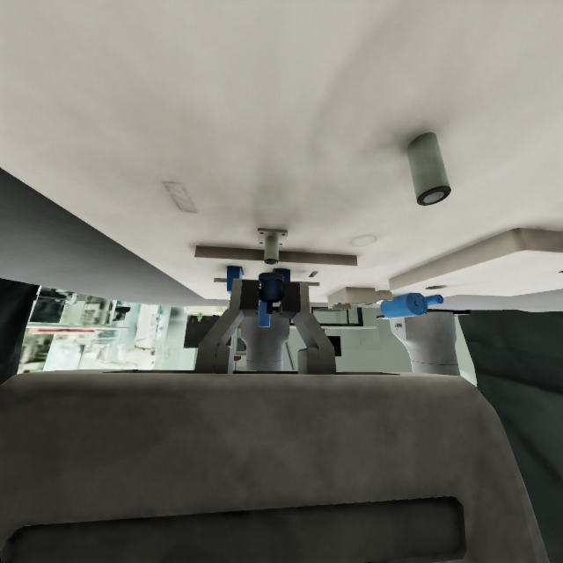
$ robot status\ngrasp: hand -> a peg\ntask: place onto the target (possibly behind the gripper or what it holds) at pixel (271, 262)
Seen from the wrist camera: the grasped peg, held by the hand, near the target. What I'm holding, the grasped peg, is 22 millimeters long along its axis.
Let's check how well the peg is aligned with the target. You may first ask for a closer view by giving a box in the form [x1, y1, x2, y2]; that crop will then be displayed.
[200, 240, 300, 340]
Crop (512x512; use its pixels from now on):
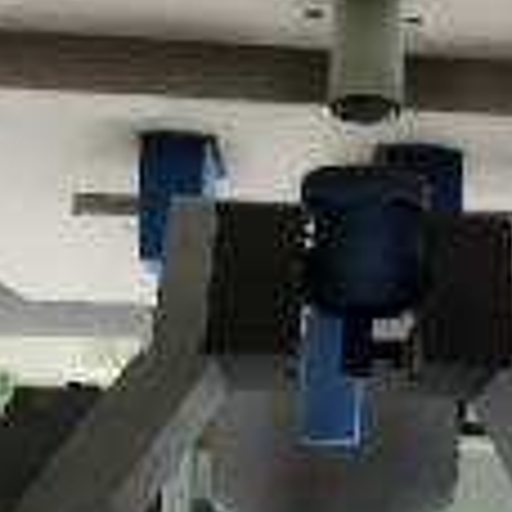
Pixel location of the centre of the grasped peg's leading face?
[365, 180]
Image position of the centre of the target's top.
[365, 112]
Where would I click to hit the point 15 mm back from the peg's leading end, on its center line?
[358, 312]
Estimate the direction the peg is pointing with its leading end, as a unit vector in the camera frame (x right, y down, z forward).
[0.04, -0.97, 0.23]
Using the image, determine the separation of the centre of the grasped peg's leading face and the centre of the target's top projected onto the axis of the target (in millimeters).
8
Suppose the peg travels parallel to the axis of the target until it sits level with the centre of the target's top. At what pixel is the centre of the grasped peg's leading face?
[366, 114]
